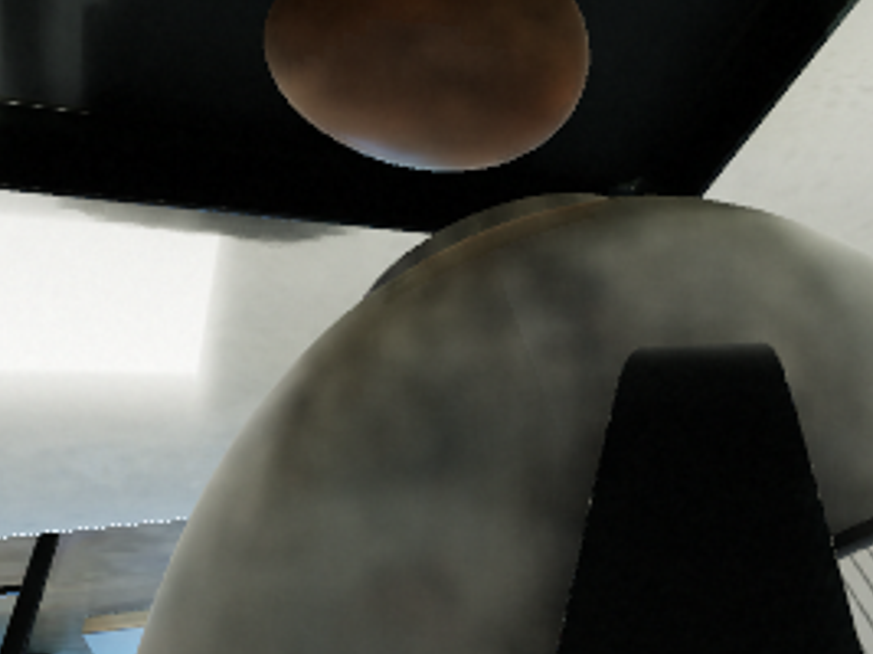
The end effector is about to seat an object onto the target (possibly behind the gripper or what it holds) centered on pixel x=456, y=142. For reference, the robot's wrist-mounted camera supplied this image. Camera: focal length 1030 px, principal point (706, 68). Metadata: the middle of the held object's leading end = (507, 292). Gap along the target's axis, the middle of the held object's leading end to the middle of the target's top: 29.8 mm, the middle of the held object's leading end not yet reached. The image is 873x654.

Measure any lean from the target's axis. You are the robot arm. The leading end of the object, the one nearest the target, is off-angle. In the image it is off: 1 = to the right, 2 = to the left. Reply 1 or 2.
2
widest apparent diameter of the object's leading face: 316 px
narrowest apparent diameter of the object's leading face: 154 px
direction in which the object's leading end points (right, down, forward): [-0.43, -0.69, 0.58]
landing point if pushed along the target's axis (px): (494, 136)
